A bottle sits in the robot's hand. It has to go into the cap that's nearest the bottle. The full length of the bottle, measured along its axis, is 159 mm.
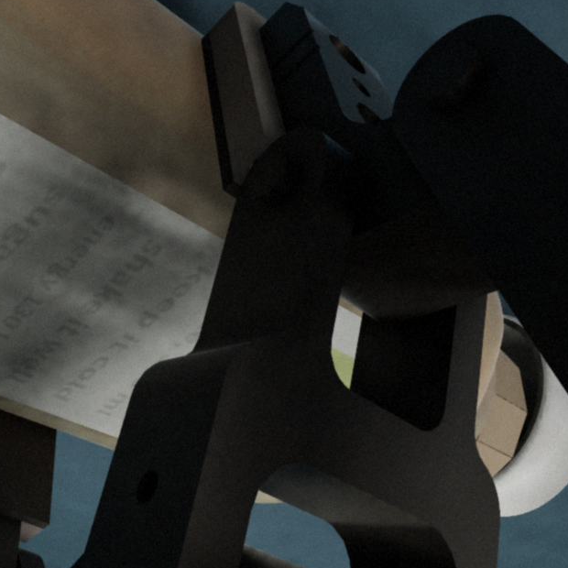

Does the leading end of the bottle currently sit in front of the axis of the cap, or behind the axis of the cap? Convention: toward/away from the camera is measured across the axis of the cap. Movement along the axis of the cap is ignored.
In front
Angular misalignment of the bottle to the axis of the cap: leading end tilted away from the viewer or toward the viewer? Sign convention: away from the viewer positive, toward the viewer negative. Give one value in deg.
11.0
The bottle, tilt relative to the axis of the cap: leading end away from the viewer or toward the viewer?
Away
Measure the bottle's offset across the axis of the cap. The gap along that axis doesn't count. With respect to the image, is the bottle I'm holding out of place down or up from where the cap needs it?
down
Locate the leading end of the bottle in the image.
(447, 413)
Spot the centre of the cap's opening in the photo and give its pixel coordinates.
(465, 400)
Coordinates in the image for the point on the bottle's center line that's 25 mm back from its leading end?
(371, 374)
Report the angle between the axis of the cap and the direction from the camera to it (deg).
48.6
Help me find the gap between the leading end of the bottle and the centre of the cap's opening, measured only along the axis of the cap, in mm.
5
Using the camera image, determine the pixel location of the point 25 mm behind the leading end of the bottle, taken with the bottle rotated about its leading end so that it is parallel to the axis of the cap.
(356, 367)
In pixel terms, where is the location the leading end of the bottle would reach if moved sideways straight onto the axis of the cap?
(447, 391)
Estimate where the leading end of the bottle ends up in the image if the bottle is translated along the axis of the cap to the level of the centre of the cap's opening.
(465, 423)
